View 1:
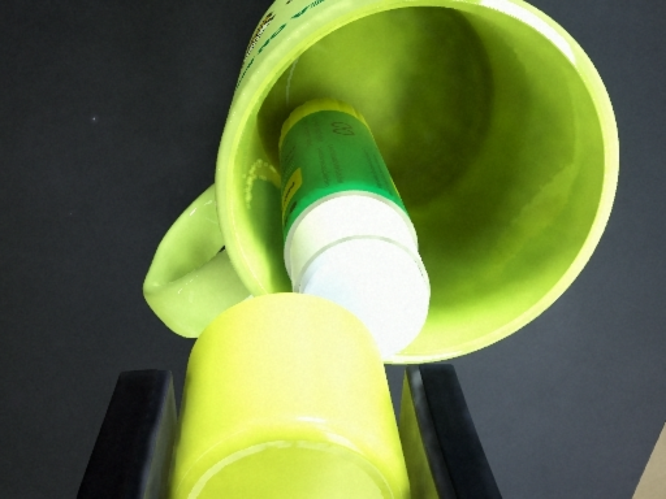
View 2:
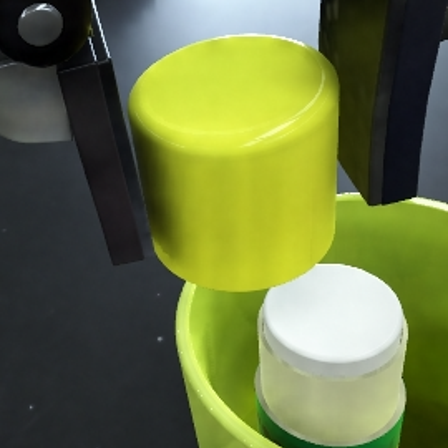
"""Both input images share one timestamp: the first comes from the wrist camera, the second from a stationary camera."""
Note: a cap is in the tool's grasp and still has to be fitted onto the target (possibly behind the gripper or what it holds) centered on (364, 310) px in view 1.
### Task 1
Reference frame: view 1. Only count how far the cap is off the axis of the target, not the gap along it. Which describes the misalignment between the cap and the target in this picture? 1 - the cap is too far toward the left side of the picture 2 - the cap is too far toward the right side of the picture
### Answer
1
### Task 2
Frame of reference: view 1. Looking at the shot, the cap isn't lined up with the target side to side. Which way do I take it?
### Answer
Right
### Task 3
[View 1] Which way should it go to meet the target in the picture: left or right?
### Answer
Right
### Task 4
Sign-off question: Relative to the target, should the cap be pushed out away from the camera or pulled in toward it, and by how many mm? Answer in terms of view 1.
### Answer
Out away from the camera, 4.1 mm
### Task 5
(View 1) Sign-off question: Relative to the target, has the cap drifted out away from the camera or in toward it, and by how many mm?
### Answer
In toward the camera, 4.1 mm
